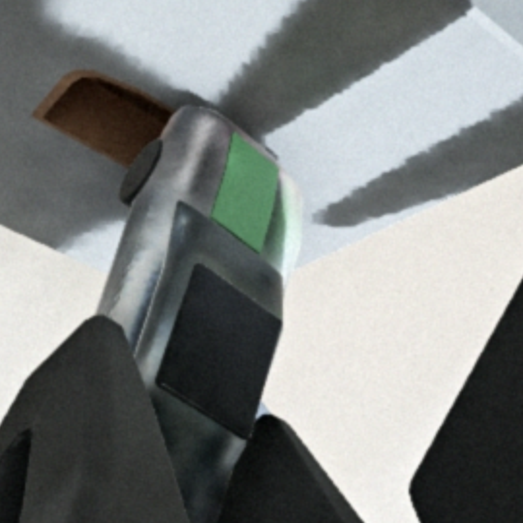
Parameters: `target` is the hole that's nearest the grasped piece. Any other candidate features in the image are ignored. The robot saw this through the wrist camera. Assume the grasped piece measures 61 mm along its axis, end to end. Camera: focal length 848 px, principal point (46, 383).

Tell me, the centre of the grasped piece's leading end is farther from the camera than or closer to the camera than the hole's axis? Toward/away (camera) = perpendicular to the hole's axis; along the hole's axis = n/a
closer
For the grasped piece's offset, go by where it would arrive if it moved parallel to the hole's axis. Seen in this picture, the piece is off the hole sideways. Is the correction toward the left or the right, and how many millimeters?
Toward the left, 13.6 mm
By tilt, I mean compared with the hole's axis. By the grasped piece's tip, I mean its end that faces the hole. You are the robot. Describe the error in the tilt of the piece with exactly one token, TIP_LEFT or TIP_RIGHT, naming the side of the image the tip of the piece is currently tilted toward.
TIP_RIGHT
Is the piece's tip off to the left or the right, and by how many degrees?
The right, 12°
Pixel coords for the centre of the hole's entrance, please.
(140, 135)
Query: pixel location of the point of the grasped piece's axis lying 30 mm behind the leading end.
(178, 335)
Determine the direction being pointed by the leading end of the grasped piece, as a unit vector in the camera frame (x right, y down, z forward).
[0.34, -0.87, 0.35]
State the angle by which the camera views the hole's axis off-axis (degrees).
51 deg
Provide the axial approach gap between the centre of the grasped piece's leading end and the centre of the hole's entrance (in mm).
1.4 mm
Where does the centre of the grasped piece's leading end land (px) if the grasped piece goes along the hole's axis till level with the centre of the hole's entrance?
(242, 134)
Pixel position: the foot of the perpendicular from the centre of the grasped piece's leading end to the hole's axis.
(139, 143)
